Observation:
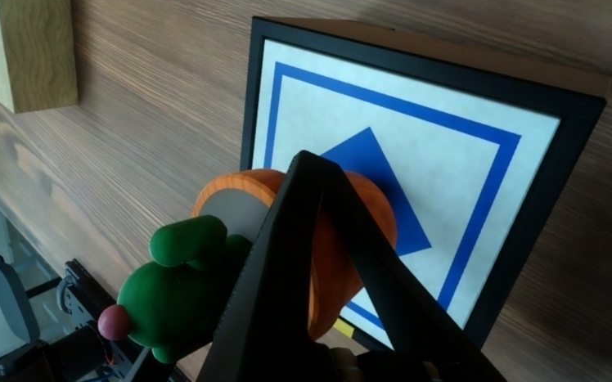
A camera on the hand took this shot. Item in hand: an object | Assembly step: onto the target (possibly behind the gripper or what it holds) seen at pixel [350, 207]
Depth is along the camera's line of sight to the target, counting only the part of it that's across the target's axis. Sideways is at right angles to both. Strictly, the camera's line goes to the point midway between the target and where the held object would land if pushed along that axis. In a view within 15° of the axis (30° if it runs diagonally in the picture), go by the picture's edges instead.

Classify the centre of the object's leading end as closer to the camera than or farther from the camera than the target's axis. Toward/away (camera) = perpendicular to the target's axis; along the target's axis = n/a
closer
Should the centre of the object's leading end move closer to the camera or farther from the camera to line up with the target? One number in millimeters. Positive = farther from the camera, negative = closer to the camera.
5.3
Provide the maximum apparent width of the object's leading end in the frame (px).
111 px
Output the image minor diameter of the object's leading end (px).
86 px
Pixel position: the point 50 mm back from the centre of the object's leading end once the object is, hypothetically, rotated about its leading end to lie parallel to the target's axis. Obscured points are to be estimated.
(266, 281)
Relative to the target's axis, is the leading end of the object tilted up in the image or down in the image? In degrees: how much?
down, 7°
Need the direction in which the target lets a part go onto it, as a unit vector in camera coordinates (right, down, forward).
[0.61, -0.29, 0.74]
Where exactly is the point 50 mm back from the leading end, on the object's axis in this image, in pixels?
(256, 262)
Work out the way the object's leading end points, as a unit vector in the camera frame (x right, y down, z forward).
[0.67, -0.17, 0.73]
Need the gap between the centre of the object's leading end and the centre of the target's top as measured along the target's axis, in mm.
14.4 mm
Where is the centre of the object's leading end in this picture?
(348, 224)
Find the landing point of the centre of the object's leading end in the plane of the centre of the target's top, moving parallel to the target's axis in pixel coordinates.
(365, 212)
